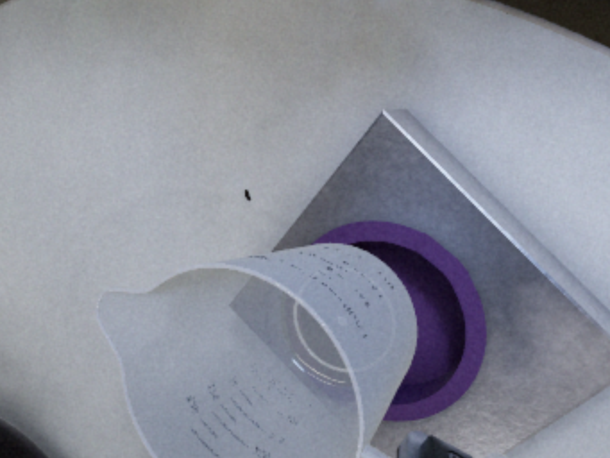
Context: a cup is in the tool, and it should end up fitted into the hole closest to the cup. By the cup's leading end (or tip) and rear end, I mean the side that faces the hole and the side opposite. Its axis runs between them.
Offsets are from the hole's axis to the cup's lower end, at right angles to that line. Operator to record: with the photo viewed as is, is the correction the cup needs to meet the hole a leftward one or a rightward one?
Rightward

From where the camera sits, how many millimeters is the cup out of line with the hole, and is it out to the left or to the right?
14 mm, to the left

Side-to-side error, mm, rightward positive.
-14 mm

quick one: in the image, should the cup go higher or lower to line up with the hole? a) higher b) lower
b

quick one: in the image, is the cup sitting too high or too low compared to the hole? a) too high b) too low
a

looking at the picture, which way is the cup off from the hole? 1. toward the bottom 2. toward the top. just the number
2

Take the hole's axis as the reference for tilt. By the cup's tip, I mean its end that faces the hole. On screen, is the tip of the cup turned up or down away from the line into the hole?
down

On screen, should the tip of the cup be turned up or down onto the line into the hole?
up

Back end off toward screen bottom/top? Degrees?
Toward screen top, 3°
